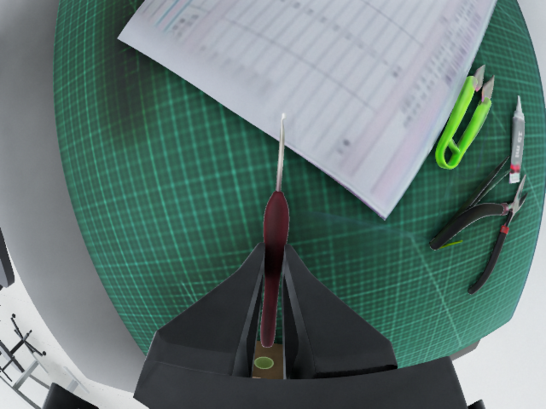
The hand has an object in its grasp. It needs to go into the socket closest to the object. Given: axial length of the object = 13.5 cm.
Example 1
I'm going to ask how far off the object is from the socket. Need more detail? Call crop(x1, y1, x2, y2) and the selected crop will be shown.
crop(220, 299, 330, 409)
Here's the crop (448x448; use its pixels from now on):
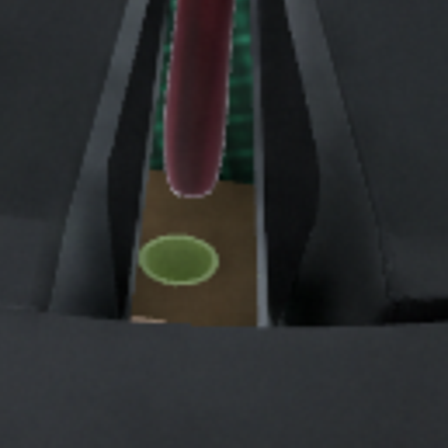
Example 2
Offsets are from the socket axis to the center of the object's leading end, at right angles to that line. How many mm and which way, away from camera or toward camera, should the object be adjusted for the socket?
7 mm away from the camera.
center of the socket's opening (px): (178, 259)
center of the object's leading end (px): (190, 190)
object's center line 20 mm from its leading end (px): (197, 104)
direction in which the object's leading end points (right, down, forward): [-0.06, 0.96, 0.26]
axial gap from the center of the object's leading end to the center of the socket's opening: 29 mm
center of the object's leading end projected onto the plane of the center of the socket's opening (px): (185, 289)
